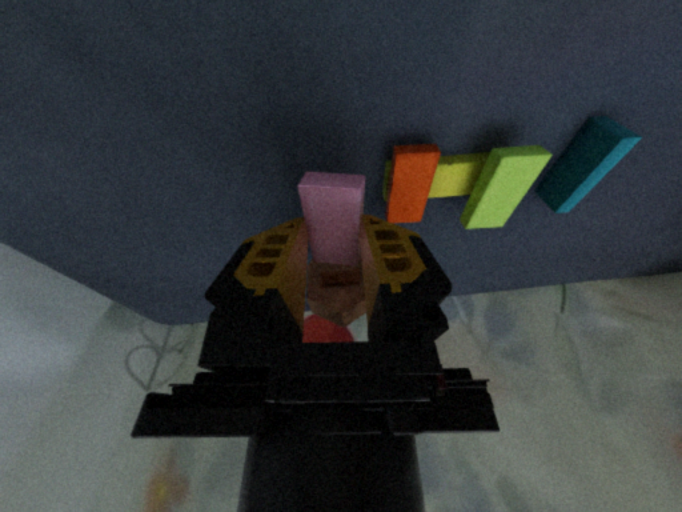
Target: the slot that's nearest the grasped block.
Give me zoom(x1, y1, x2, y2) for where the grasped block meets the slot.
zoom(250, 130, 430, 310)
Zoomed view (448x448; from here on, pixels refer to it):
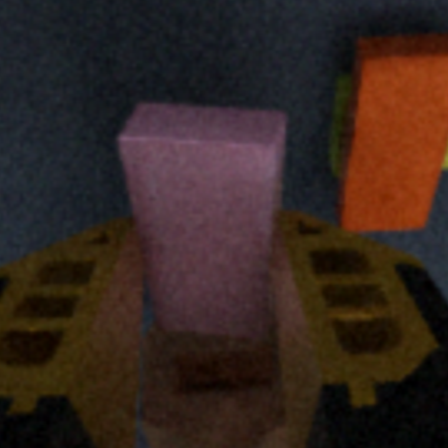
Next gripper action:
Turn the grasped block 12° counterclockwise, as seen from its tail end. Then slide it straight in.
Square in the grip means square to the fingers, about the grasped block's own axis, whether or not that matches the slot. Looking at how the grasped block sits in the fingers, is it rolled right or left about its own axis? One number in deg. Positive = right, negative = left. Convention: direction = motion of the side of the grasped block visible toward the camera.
-9
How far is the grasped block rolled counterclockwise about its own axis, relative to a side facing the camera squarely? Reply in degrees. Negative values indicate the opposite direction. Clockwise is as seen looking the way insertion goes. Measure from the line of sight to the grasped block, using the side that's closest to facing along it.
-12
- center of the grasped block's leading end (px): (216, 318)
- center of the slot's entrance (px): (223, 370)
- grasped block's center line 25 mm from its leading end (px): (212, 256)
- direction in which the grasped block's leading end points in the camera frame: [0.03, 0.61, 0.79]
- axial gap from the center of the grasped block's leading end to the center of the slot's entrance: 2.7 cm
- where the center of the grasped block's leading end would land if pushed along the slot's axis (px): (222, 369)
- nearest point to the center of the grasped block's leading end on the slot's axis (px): (217, 320)
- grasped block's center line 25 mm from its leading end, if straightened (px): (209, 258)
